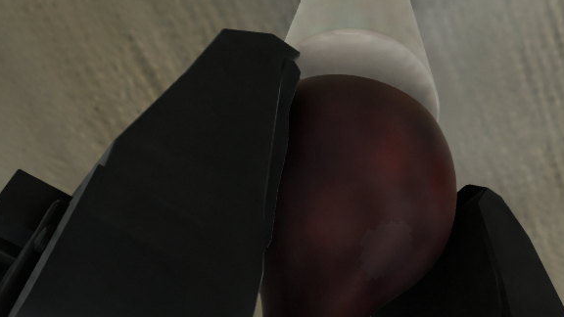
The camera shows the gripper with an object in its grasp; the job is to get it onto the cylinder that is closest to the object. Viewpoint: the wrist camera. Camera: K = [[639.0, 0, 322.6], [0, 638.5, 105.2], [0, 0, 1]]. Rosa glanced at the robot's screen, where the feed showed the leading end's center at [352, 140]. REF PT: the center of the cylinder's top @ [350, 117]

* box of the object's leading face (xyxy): [260, 70, 449, 198]
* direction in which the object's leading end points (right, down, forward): [0.21, -0.72, 0.66]
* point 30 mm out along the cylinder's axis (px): [345, 215]
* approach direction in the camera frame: [0.06, -0.38, 0.92]
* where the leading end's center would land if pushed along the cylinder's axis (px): [353, 118]

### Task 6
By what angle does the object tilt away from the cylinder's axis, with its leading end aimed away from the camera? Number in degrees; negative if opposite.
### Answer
-24.9

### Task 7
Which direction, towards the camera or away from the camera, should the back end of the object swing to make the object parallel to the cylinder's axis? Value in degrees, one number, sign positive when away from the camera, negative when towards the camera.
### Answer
-24.9

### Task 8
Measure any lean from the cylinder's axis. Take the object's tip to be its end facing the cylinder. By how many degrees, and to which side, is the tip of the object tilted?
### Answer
8.6° to the right
